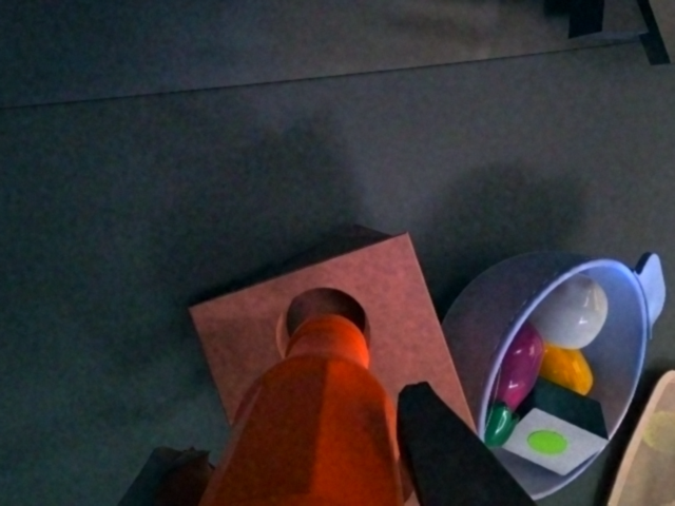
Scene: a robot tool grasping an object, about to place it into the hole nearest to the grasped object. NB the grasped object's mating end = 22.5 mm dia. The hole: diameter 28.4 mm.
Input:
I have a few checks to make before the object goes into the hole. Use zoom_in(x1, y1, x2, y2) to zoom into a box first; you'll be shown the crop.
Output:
zoom_in(170, 210, 460, 500)
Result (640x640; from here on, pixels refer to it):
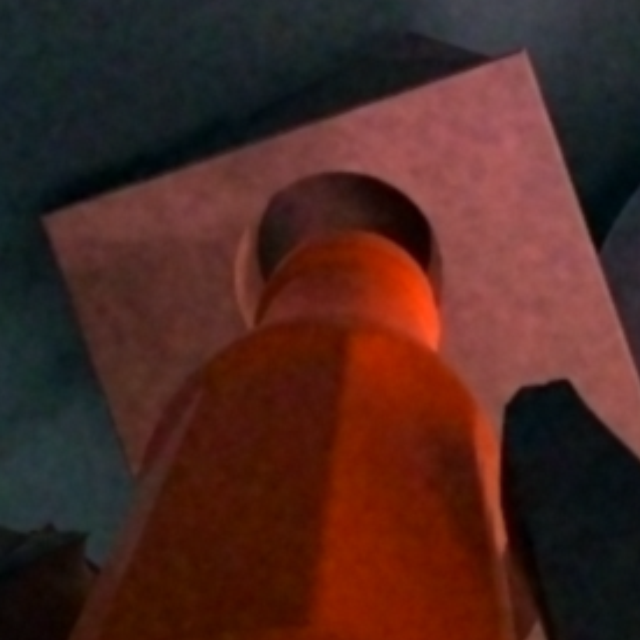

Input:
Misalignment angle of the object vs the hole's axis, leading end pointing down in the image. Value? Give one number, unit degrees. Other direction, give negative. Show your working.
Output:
Leading end at (349, 308)
50 mm back along its center line: (305, 610)
If it were straight, that would be at (331, 479)
The difference has a component of 137.6 px down in the image
At about 15.21 px/mm, that's 137.6 / 15.21 = 9.0 mm
Its rear end leans asin(9.0 / 50) = 10° that way, so its leading end points up in the image
Final answer: -10

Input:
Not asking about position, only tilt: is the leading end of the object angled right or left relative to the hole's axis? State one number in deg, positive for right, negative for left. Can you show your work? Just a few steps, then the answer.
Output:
Leading end at (349, 308)
50 mm back along its center line: (305, 610)
If it were straight, that would be at (331, 479)
The difference has a component of 27.1 px left
At about 15.2 px/mm, that's 27.1 / 15.2 = 1.8 mm
Its rear end leans asin(1.8 / 50) = 2° that way, so its leading end points right
Final answer: 2

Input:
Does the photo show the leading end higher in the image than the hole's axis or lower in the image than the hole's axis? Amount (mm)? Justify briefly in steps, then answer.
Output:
Leading end at (349, 308), hole at (339, 275)
Gap along the axis ≈ 16.9 mm
Pushed straight in, it lands at (351, 280)
Its miss has a component of 5.5 px down in the image
Scale that way ≈ 7.36 px/mm
Offset = 5.5 / 7.36 = 0.7 mm
Final answer: 0.7 mm lower

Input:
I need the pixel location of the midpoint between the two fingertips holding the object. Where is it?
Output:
(292, 467)

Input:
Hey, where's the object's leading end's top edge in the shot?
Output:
(348, 227)

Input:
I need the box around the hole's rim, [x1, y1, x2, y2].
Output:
[235, 171, 442, 378]

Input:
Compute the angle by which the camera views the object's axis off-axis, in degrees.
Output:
23

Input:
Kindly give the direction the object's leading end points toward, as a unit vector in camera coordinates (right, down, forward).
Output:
[0.04, -0.18, 0.98]

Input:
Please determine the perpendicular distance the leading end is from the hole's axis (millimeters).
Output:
1.9
